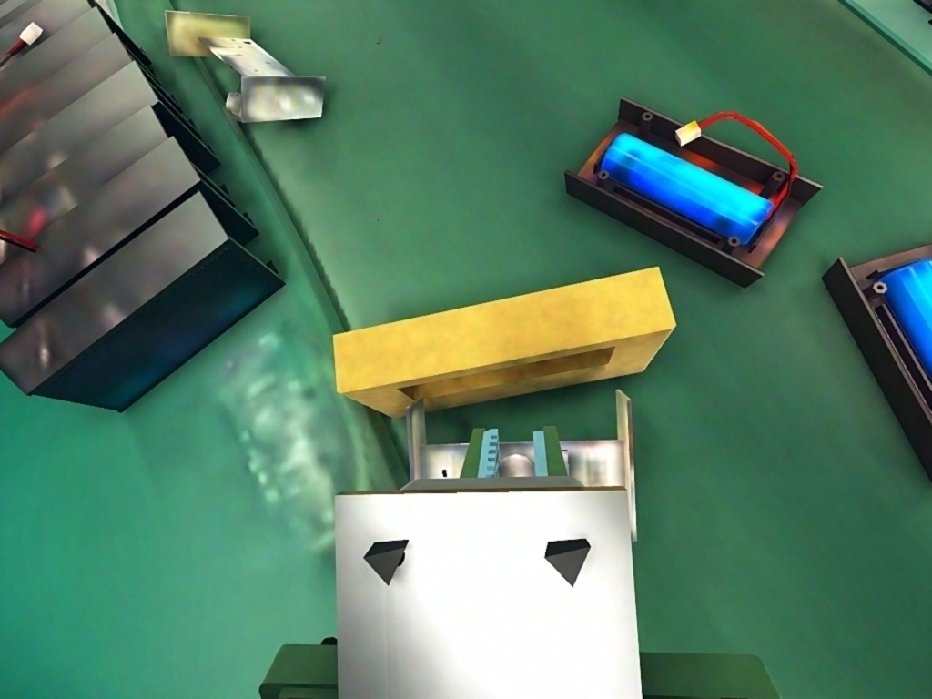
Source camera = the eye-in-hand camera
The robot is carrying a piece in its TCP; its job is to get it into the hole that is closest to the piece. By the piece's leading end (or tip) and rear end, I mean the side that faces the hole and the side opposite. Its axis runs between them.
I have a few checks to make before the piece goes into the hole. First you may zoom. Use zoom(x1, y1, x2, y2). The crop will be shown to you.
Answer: zoom(320, 200, 750, 630)
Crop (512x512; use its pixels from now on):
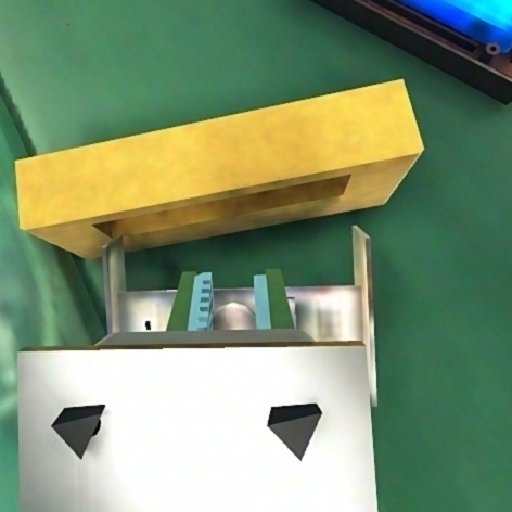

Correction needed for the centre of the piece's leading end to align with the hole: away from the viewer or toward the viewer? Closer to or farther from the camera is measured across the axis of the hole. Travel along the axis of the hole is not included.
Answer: Away

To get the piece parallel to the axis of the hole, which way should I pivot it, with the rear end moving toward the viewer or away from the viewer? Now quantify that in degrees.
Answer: Toward, 21 degrees

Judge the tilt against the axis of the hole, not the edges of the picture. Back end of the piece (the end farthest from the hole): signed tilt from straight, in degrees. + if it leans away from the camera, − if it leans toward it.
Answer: 21°

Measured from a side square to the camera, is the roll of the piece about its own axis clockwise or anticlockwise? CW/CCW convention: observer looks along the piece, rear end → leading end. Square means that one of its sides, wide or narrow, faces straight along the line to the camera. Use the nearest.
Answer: Anticlockwise

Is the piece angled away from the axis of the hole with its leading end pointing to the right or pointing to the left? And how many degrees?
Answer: Right, 7 degrees

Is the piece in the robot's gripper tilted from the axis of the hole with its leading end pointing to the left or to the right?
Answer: Right

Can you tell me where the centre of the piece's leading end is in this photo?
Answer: [233, 236]

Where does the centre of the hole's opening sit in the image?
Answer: [221, 209]

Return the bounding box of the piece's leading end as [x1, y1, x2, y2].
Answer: [101, 225, 370, 247]

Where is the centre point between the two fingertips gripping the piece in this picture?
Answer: [233, 313]

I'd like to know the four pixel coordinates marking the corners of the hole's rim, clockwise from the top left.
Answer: [90, 224], [351, 174], [343, 195], [112, 238]

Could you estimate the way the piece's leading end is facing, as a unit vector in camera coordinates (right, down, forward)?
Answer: [-0.06, -1.00, -0.06]

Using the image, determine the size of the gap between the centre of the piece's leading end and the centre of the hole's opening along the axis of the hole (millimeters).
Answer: 8.8 mm

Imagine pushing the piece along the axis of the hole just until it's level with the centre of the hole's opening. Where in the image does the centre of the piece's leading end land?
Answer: [227, 205]
